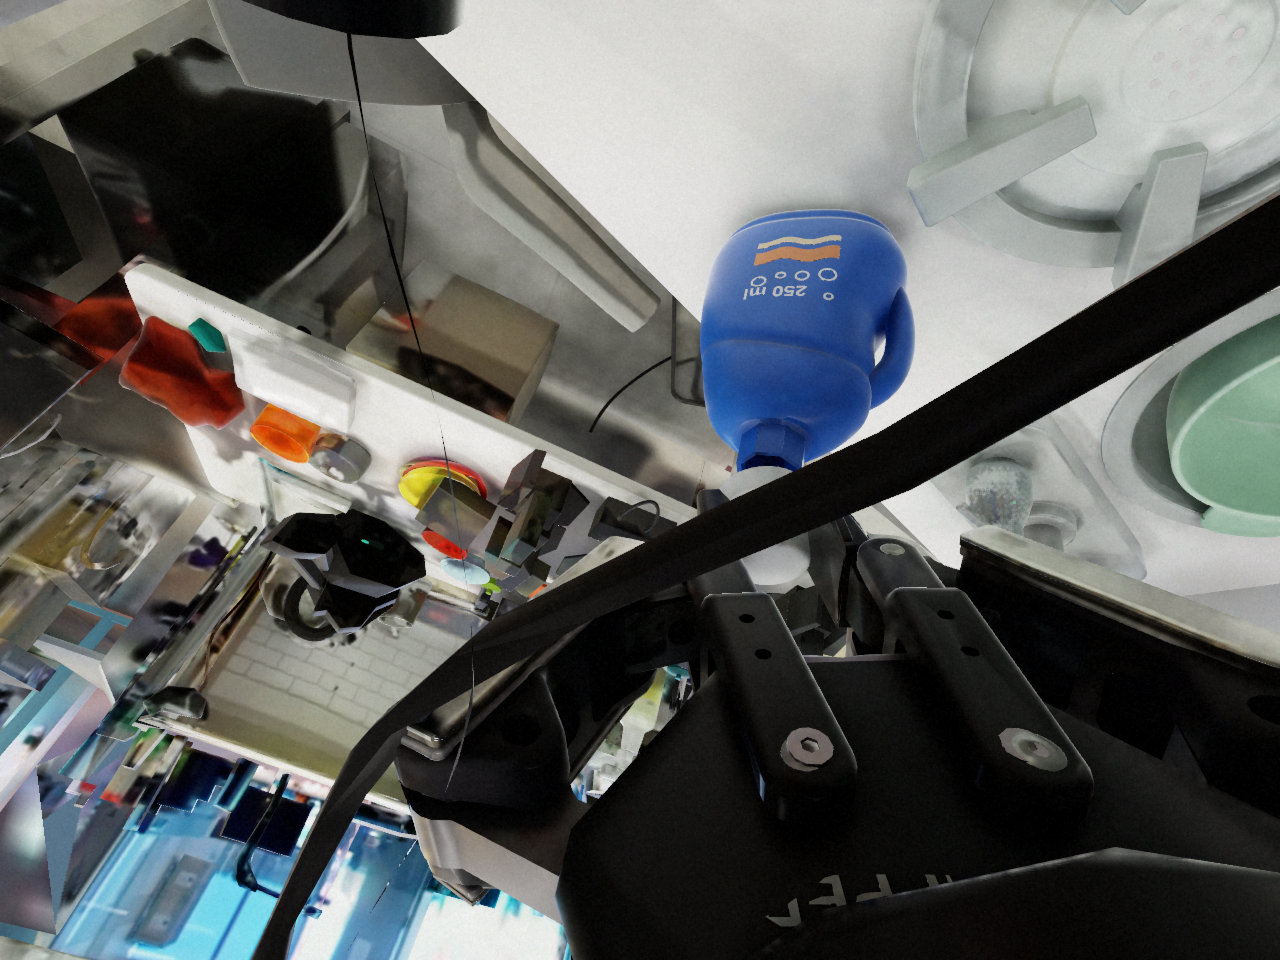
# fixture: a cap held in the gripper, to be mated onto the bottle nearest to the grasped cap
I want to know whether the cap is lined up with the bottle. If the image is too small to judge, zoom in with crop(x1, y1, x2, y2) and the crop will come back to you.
crop(650, 420, 860, 630)
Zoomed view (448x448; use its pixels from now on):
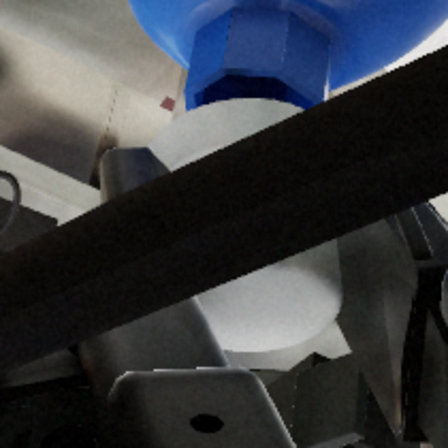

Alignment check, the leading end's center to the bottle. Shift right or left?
Right

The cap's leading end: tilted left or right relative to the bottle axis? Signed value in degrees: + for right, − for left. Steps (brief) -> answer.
Leading end at (238, 160)
20 mm back along its center line: (259, 288)
If it were straight, that would be at (217, 290)
The difference has a component of 41.4 px right
At about 8.48 px/mm, that's 41.4 / 8.48 = 4.9 mm
Its back end leans asin(4.9 / 20) = 14° that way, so its leading end points left
Answer: -14

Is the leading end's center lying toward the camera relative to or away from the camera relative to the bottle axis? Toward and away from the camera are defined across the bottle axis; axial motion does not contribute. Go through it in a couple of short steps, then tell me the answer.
Leading end at (238, 160), bottle at (253, 113)
Gap along the axis ≈ 11.2 mm
Pushed straight on, it lands at (249, 94)
Its miss has a component of 18.5 px toward the camera
Scale that way ≈ 4.61 px/mm
Offset = 18.5 / 4.61 = 4.0 mm
Answer: Toward

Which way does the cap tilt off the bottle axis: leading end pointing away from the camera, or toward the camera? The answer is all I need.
Away
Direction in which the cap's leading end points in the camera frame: [0.00, -0.76, 0.65]
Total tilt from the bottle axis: 15 degrees
